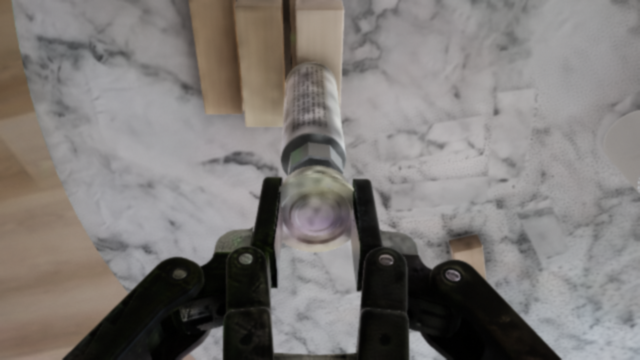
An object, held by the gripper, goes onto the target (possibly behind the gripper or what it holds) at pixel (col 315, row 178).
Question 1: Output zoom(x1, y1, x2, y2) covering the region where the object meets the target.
zoom(220, 110, 370, 260)
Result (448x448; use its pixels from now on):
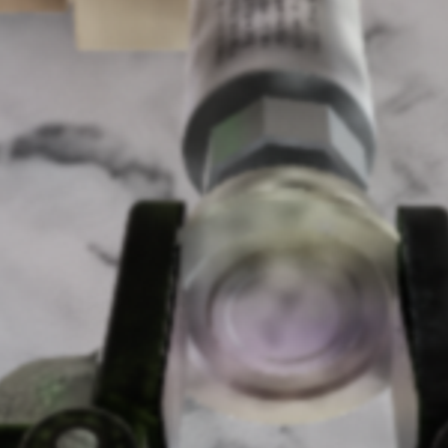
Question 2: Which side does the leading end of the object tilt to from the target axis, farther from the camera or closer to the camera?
farther
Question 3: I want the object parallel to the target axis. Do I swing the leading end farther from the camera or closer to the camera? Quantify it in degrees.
4 deg closer
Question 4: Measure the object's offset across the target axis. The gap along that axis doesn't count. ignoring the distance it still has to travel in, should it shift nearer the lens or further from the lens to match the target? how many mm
further from the lens, 2.6 mm
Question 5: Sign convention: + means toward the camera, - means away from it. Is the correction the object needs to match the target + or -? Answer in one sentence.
The correction is -.
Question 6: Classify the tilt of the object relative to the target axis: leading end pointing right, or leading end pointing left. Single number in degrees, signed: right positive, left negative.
1
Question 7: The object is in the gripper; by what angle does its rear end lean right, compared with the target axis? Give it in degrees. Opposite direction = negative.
-1
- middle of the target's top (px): (284, 203)
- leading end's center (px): (286, 257)
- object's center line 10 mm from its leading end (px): (286, 304)
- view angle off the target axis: 37 deg
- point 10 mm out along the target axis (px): (286, 248)
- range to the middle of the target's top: 19.8 cm
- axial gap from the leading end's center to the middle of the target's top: 15.1 mm
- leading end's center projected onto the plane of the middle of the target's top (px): (283, 188)
